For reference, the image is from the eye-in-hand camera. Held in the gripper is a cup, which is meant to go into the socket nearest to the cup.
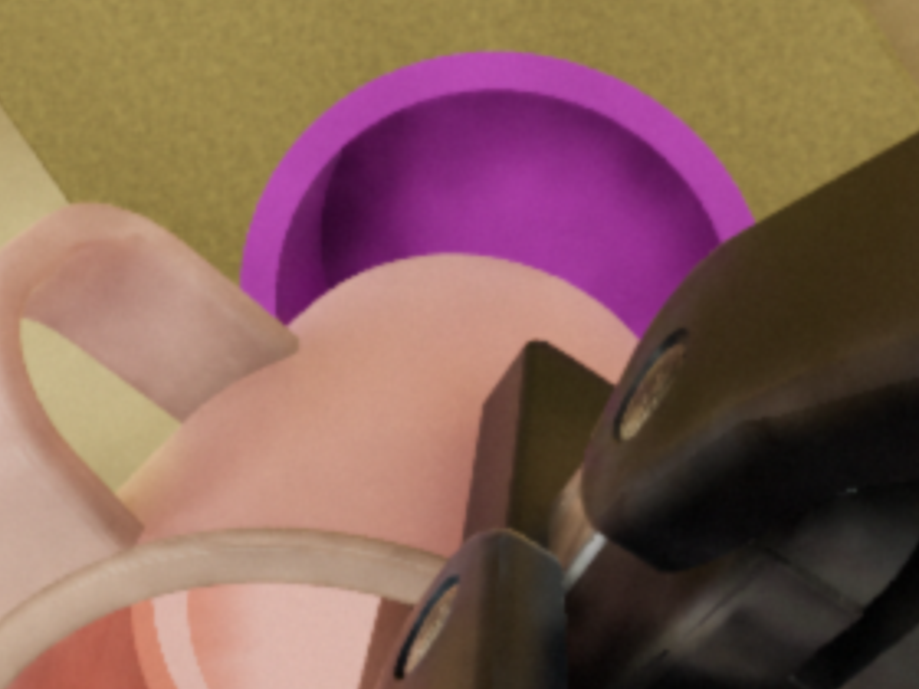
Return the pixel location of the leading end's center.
[469, 446]
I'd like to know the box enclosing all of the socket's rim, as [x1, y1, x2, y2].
[277, 89, 734, 526]
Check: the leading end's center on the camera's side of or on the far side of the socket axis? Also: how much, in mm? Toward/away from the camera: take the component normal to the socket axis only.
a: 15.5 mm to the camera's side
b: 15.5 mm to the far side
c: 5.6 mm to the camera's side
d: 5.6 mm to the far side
d
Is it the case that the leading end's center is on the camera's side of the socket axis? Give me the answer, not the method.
no
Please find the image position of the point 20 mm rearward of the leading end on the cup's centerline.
[438, 551]
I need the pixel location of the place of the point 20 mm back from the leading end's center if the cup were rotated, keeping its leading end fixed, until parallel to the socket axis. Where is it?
[444, 534]
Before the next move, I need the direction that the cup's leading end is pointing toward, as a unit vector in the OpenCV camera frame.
[0.18, -0.31, 0.93]
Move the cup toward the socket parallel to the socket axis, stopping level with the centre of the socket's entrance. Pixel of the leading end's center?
[495, 356]
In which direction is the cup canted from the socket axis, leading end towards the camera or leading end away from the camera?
towards
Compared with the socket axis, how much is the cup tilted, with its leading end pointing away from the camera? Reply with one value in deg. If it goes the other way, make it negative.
-6
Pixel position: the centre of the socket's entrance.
[499, 315]
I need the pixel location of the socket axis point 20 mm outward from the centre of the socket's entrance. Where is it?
[481, 376]
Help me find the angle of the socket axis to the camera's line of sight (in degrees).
21°
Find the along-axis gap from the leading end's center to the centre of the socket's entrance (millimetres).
26.4 mm
